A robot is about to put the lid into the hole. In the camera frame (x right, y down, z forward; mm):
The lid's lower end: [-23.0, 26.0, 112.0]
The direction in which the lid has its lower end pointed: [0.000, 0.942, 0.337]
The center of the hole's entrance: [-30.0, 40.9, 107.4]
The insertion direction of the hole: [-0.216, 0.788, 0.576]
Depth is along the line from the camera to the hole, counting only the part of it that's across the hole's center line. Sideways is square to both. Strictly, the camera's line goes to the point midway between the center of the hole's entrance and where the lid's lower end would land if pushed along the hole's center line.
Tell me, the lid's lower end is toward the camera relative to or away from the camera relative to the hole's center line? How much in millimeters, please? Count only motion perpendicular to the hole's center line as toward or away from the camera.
Away, 12 mm
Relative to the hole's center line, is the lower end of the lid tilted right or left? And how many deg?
Right, 10.4°
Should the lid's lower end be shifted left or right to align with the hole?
Left
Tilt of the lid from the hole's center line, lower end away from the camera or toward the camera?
Toward
